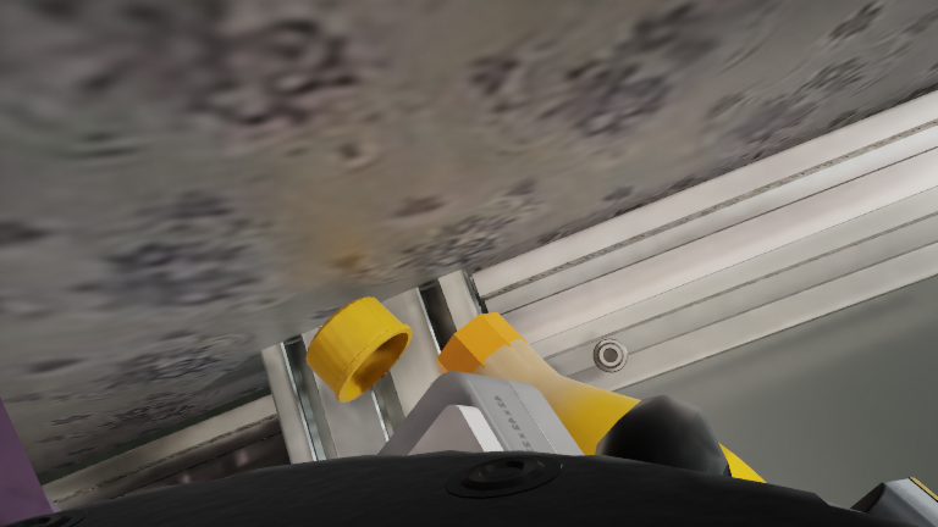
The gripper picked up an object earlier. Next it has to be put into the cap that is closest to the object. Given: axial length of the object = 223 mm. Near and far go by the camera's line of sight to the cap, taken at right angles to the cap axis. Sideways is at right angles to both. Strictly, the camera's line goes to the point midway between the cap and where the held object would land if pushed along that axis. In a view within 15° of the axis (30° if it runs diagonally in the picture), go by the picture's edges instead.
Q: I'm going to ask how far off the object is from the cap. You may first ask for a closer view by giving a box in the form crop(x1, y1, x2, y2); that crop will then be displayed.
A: crop(270, 200, 530, 460)
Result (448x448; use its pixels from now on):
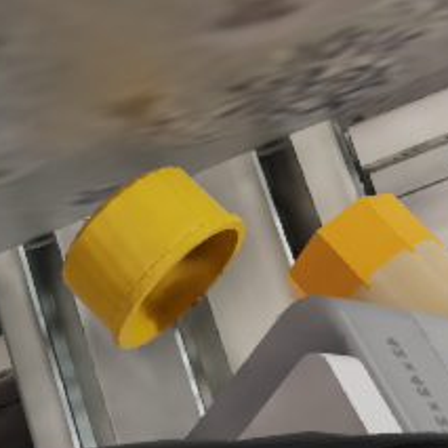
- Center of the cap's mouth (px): [184, 285]
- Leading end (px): [340, 244]
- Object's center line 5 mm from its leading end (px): [357, 262]
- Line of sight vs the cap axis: 74°
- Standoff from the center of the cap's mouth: 16.8 mm

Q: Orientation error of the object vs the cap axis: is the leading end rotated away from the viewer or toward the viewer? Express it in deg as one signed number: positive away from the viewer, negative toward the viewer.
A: +9

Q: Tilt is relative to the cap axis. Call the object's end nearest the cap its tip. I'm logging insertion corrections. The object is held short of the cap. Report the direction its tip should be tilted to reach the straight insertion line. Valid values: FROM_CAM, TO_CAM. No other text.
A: TO_CAM

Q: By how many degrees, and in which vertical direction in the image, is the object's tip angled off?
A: 5° up
